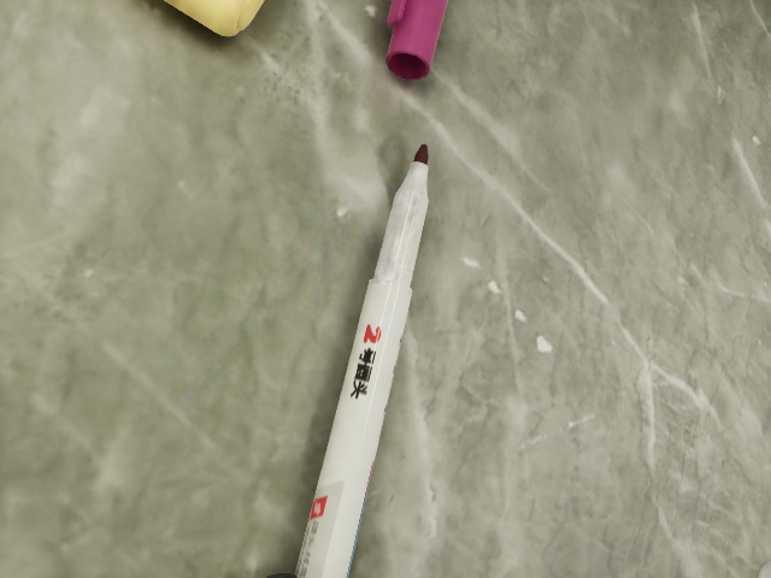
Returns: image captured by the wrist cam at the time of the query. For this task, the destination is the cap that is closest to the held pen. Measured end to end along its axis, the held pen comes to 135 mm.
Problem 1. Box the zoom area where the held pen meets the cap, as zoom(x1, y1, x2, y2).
zoom(270, 10, 570, 310)
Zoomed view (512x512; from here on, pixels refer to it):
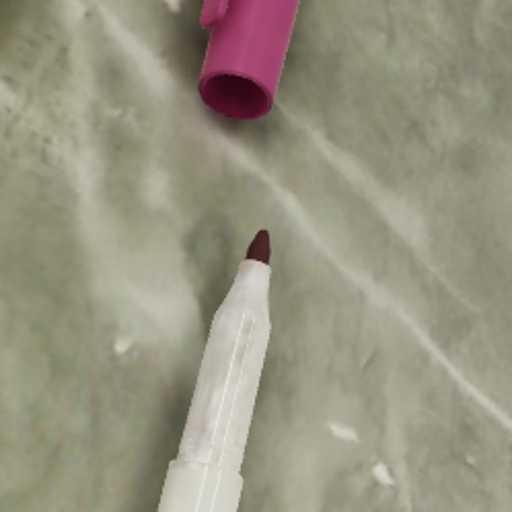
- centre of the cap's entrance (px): (235, 96)
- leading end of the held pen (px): (264, 230)
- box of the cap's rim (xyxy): [202, 74, 267, 117]
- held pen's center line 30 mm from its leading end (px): (215, 434)
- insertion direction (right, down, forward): [0.23, -0.96, 0.17]
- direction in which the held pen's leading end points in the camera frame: [0.23, -0.96, 0.18]
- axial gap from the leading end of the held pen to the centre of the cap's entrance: 1.76 cm
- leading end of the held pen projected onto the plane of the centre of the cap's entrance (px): (290, 118)
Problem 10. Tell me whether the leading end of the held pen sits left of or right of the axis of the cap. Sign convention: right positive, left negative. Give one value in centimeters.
+0.84
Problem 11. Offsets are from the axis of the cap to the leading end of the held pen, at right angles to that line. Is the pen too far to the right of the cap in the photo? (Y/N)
Y
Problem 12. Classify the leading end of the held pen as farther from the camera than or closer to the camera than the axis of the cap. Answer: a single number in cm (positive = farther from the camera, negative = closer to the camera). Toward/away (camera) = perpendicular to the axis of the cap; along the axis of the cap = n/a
+0.17
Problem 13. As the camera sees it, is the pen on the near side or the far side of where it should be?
the far side
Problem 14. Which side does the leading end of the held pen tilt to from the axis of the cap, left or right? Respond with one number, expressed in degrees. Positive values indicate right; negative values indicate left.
0
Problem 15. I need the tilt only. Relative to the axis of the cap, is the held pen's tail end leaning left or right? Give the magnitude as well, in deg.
0°
